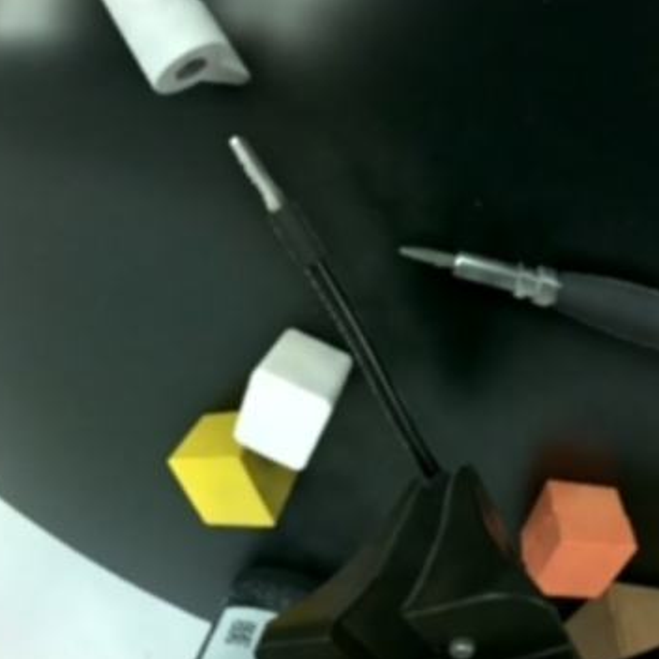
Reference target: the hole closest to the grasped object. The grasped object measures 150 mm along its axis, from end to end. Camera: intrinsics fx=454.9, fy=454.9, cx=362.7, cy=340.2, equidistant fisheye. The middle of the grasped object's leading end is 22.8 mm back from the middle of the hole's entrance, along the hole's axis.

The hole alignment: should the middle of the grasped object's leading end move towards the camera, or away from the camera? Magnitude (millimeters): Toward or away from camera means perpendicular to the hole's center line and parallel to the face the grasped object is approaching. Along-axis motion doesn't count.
2 mm away
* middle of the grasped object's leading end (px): (235, 138)
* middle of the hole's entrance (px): (191, 68)
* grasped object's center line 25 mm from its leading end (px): (289, 225)
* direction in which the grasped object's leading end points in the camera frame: [-0.50, -0.81, -0.30]
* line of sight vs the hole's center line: 67°
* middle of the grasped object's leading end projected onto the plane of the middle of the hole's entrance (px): (190, 66)
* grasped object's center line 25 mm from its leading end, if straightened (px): (288, 225)
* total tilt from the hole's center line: 0°
